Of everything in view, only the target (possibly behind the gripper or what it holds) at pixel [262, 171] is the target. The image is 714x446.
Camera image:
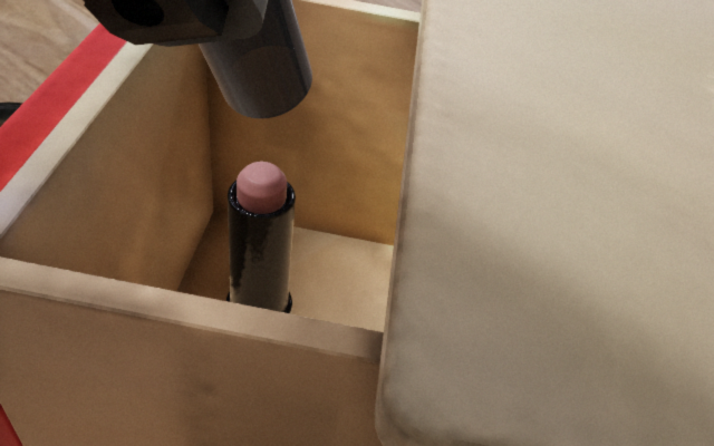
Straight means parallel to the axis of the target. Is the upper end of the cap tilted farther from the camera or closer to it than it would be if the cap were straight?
closer

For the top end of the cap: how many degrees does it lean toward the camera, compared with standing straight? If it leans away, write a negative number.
+19.7°

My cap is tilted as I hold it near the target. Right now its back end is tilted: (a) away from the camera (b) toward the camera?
b

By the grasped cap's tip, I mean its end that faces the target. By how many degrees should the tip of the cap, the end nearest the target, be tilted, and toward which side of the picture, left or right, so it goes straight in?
15.4° to the left
